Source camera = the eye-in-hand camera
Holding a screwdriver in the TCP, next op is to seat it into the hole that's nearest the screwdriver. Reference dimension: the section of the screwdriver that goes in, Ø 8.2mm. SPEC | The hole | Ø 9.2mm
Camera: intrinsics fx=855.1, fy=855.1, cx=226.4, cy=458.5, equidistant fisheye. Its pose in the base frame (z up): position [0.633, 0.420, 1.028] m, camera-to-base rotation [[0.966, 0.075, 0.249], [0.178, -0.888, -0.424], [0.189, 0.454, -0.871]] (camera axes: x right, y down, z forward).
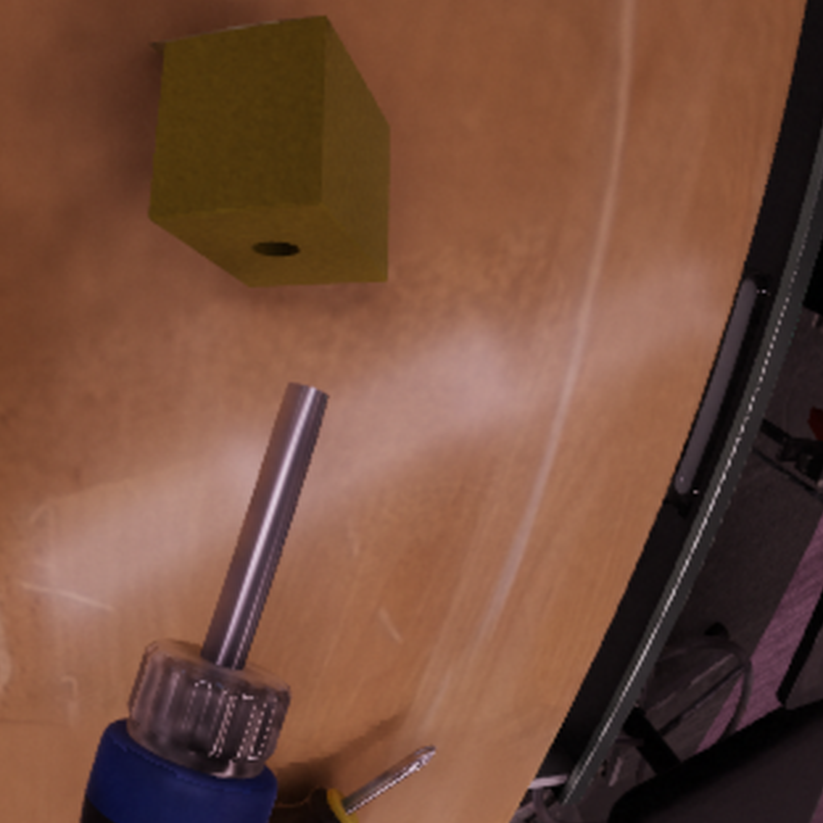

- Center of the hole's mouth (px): (275,249)
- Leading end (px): (308,389)
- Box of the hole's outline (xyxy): [251, 241, 300, 256]
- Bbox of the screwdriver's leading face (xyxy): [287, 382, 329, 396]
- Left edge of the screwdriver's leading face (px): (287,383)
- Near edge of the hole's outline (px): (275,241)
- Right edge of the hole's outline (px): (300,250)
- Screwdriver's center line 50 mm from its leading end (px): (224,655)
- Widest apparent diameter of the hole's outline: 49 px
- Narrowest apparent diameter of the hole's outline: 15 px
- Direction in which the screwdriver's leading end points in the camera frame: [0.30, -0.95, 0.05]
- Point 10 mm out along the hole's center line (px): (273,300)
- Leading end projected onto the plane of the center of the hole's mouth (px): (315,248)
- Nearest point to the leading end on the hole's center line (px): (268,388)
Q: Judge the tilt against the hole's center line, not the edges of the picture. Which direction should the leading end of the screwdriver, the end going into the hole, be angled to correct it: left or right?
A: left
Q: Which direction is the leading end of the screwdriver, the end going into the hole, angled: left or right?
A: right
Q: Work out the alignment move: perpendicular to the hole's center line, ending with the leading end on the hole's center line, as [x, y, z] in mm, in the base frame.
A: [-6.5, -1.8, -3.2]
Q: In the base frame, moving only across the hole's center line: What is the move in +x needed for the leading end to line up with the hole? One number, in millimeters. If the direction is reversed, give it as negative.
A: -6.5
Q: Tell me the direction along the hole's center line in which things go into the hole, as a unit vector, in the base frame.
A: [0.00, 0.87, -0.49]
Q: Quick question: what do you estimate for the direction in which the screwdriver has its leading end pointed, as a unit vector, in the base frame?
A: [0.23, 0.88, -0.42]
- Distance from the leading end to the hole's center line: 7.4 mm
